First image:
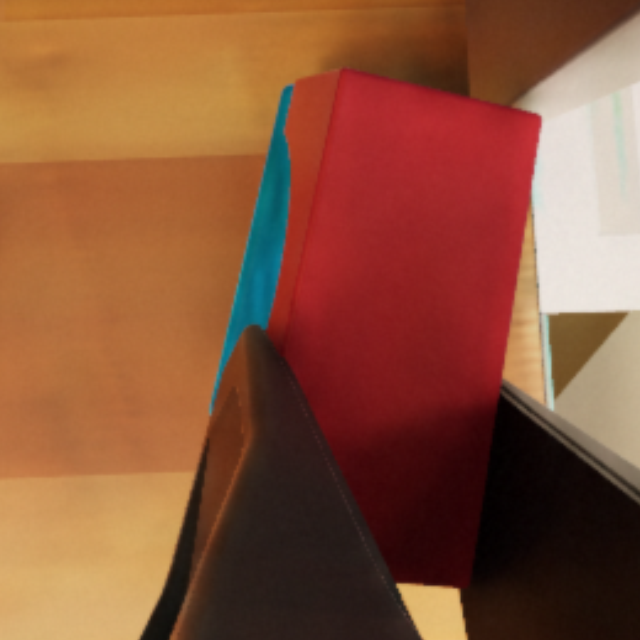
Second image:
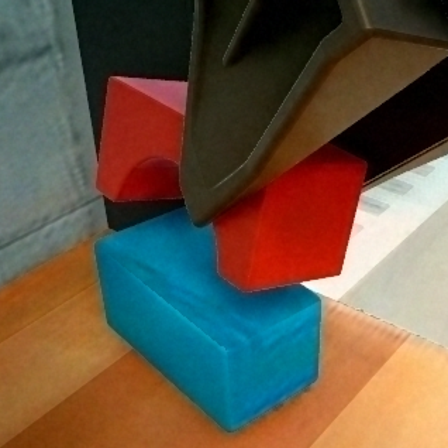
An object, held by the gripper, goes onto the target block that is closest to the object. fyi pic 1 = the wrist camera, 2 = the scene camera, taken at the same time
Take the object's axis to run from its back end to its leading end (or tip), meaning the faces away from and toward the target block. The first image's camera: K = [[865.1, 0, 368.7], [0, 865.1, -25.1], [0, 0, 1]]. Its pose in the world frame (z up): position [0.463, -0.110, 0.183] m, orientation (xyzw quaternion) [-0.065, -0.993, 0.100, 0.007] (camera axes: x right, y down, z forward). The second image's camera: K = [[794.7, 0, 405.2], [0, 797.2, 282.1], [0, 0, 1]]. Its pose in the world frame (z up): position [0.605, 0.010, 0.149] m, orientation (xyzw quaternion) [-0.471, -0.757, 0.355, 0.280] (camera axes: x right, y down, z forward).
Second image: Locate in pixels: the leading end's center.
(214, 232)
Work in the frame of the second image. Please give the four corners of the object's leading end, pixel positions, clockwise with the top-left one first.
(93, 189), (192, 185), (341, 277), (244, 294)
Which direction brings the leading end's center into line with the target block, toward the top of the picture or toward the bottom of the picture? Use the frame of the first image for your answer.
up
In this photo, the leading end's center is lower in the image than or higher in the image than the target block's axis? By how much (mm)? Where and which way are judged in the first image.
1.8 mm lower
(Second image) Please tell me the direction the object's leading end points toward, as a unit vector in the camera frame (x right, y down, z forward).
[-0.26, 0.89, 0.36]
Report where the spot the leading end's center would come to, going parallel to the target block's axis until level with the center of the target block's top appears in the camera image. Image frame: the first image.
(345, 275)
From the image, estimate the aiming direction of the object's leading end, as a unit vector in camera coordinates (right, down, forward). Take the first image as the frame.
[-0.30, 0.16, 0.94]
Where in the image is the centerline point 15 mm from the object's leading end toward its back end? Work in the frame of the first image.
(372, 303)
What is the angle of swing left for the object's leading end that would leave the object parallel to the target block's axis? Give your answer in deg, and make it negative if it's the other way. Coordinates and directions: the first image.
-17
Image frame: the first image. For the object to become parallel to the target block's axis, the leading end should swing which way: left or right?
right
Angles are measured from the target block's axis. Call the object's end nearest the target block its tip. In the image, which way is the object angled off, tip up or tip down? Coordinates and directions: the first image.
Tip up
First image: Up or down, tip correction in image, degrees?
Down 2°
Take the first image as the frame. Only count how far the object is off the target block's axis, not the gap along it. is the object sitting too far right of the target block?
yes
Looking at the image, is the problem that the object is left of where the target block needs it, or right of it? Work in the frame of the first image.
It's right of it.
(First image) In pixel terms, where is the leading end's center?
(343, 284)
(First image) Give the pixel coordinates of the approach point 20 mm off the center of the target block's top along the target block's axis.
(324, 282)
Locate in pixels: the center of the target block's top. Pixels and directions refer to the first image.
(330, 264)
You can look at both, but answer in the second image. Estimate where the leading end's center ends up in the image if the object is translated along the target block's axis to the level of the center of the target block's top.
(216, 264)
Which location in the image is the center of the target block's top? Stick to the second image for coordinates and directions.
(204, 266)
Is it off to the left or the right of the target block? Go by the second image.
right
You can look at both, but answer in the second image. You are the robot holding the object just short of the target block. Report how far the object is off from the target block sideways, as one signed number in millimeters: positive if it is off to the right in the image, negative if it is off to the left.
+3.1 mm
